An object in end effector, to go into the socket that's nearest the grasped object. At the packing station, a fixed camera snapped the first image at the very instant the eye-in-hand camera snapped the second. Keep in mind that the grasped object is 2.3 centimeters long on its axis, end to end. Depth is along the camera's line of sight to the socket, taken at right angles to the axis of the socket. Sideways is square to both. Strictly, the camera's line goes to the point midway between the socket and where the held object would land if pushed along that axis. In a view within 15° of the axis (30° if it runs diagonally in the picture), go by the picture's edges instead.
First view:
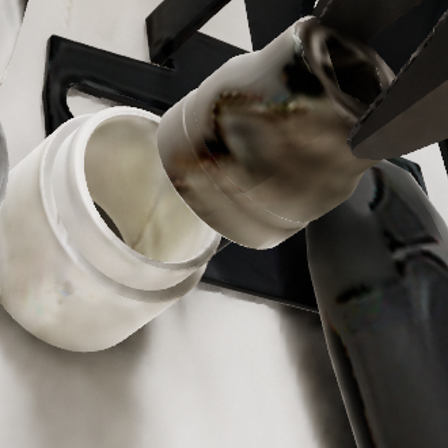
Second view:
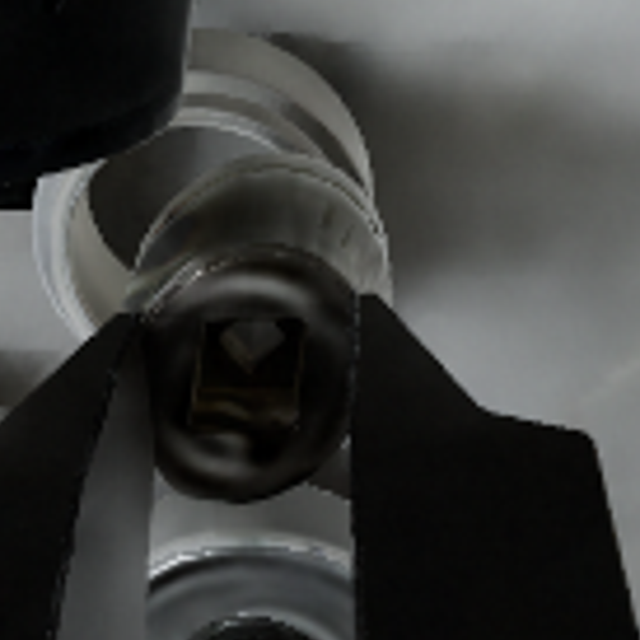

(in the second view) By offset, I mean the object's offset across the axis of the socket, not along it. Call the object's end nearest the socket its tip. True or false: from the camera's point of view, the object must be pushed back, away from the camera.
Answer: True
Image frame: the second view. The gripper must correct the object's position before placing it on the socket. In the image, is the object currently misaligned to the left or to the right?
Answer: To the right
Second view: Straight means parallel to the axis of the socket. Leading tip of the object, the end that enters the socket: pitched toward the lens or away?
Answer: Away
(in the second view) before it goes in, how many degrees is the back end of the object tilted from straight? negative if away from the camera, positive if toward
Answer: +2°
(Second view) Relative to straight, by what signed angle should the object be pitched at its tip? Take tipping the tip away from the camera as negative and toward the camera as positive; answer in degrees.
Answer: +2°
